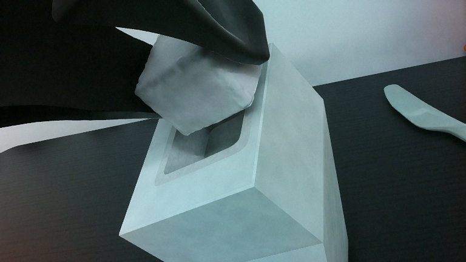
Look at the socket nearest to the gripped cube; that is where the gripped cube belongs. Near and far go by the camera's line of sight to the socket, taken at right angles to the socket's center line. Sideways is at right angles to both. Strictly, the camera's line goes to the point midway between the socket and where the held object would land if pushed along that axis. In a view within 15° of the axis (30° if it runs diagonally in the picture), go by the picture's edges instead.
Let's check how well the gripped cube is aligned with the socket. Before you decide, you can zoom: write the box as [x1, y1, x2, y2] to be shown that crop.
[100, 10, 340, 250]
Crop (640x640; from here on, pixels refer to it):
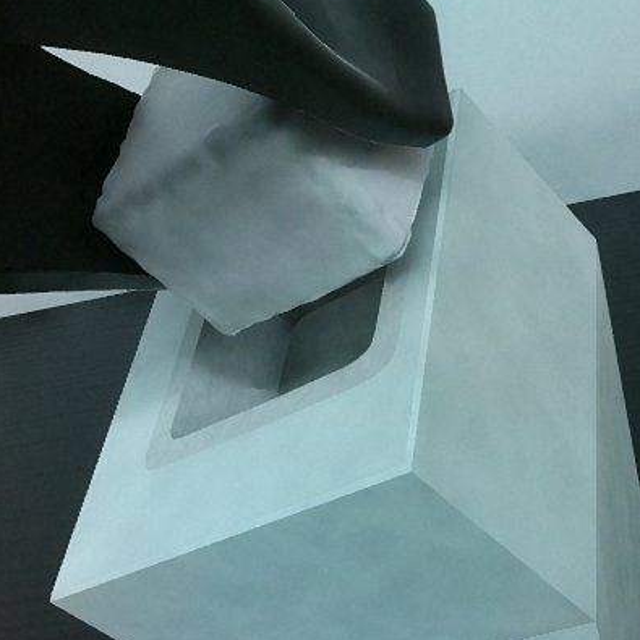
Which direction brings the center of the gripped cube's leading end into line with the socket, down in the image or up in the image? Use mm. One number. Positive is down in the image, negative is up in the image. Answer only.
13.4
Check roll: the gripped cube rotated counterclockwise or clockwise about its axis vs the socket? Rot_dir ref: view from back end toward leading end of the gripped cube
Clockwise
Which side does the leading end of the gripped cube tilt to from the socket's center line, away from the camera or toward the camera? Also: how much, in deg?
Toward, 0.9°
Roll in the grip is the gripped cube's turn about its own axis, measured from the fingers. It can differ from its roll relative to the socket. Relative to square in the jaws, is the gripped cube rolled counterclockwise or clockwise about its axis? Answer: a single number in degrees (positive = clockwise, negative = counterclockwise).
1.3
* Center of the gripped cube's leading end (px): (342, 217)
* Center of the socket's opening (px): (286, 300)
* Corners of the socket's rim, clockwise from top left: (222, 258), (406, 156), (372, 354), (165, 447)
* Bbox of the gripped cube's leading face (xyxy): [229, 86, 457, 348]
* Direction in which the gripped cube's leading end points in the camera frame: [0.65, 0.57, 0.49]
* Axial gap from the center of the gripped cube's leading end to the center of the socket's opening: 2.2 mm
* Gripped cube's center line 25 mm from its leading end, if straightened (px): (211, 92)
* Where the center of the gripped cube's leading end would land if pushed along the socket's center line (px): (353, 227)
